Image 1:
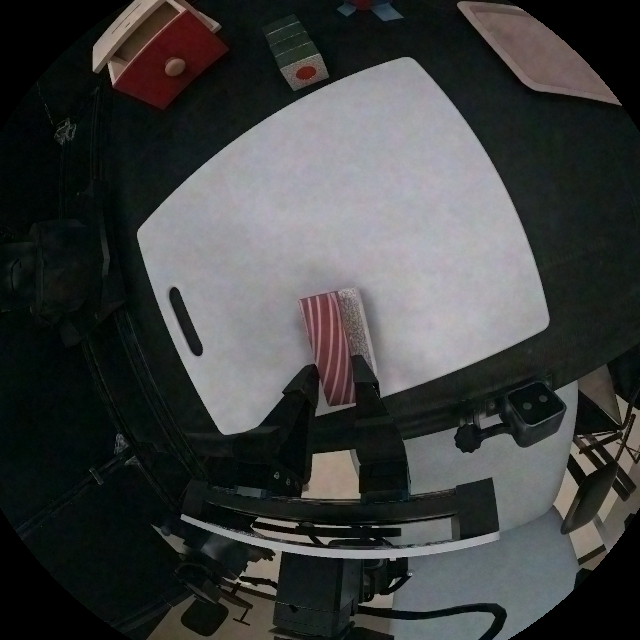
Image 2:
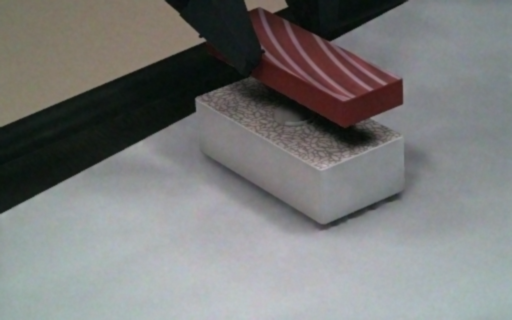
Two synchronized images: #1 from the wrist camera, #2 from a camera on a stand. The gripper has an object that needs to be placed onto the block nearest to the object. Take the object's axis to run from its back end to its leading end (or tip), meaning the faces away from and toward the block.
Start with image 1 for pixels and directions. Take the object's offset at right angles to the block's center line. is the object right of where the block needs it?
no
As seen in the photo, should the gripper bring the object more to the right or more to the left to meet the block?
It should bring it more to the right.
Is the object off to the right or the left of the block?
It's off to the left.
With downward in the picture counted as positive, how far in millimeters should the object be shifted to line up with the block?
-1.5 mm
